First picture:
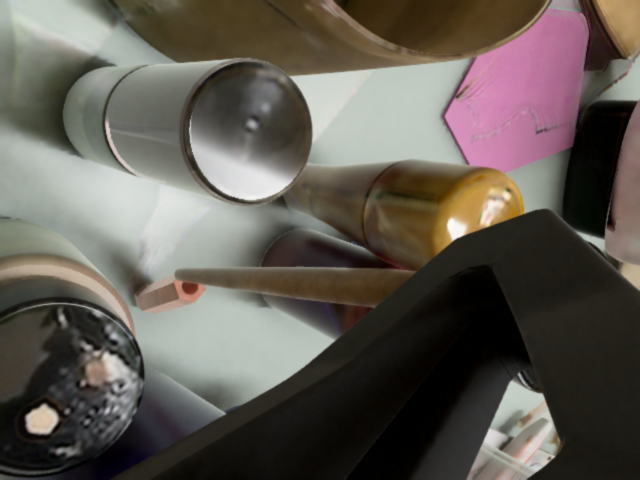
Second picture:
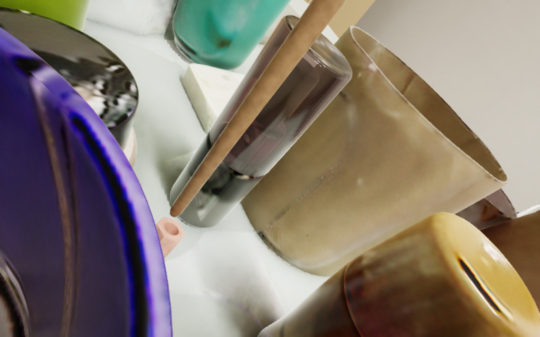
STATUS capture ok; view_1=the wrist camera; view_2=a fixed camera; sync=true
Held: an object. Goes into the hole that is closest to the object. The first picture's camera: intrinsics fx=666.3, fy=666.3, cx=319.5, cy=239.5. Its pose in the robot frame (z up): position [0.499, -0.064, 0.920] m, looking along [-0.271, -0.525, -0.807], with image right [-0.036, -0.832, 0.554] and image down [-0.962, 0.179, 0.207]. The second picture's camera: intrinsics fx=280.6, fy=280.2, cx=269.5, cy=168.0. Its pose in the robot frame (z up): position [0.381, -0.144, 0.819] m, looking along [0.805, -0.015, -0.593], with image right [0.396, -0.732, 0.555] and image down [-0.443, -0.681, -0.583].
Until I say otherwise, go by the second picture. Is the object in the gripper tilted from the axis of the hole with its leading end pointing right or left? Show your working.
Leading end at [173, 214]
50 mm back along its center line: [262, 91]
If it were straight, that would be at [274, 97]
The difference has a component of 12.0 px left
At about 3.69 px/mm, that's 12.0 / 3.69 = 3.3 mm
Its rear end leans asin(3.3 / 50) = 4° that way, so its leading end points right
So: Right
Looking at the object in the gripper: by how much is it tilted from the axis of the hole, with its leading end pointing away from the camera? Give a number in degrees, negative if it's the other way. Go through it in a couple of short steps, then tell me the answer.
If it were straight, the object would be seen about 57° from end-on
It's seen about 49° from end-on
Its rear end leans 57 - 49 = 8° closer to the camera, so its leading end points farther from the camera
So: 8
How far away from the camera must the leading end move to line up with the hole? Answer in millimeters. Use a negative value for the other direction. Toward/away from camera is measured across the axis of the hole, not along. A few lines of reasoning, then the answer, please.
The second picture: leading end at [173, 214], hole at [171, 228]
The first picture: leading end at [178, 274], hole at [190, 286]
Let g be the gap along the axis, d the offset away from the second picture's camera, and s the offset to the right in the second picture
s ≈ -2.7 mm
In the second picture it looks 3.9 mm out along the axis: 0.82 g + 0.58 d + 0.01 s = 3.9
In the first picture it looks -4.4 mm across the axis (down is positive): -1.0 d - 0.01 s = -4.4
Solving: g = 1.7 mm, d = 4.4 mm
So: -4.4
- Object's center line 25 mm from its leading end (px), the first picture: [207, 276]
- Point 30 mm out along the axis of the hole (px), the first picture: [227, 272]
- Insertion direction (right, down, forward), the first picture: [-0.50, 0.18, 0.85]
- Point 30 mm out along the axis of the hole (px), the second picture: [231, 161]
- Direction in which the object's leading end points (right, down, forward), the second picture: [-0.60, 0.70, 0.38]
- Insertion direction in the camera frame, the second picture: [-0.66, 0.71, 0.24]
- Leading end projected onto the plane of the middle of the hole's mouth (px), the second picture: [170, 217]
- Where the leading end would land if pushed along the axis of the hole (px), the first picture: [177, 275]
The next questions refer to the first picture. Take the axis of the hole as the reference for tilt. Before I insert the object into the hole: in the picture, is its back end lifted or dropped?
Dropped
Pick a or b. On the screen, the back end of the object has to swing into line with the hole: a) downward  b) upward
b
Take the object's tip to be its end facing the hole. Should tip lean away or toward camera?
toward
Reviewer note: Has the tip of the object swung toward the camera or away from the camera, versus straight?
The tip has swung 4° away from the camera.
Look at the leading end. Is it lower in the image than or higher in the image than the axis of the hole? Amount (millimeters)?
4.5 mm higher
